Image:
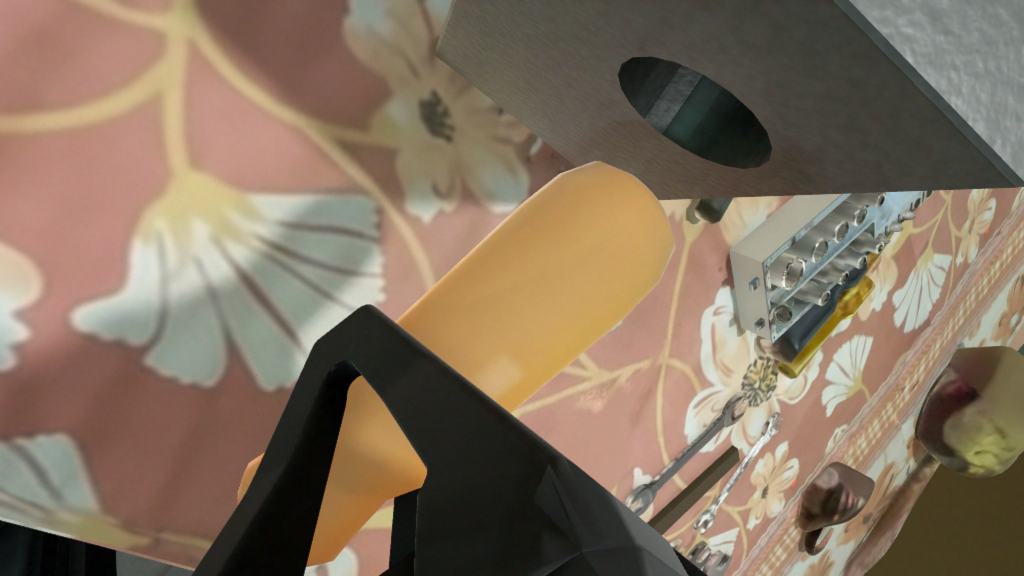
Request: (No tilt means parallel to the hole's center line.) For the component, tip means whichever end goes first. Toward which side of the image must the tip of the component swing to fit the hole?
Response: Left
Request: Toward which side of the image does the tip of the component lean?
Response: Right
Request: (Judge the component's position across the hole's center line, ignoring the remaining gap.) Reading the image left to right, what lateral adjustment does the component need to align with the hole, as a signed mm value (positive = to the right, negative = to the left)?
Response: -1.2 mm
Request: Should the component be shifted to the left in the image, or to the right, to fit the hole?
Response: It should be shifted to the left.
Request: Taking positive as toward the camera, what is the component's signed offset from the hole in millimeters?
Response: +2.8 mm
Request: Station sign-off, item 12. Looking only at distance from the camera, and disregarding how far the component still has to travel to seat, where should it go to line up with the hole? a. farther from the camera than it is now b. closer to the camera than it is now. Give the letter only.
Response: a
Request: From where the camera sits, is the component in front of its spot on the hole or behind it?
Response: in front
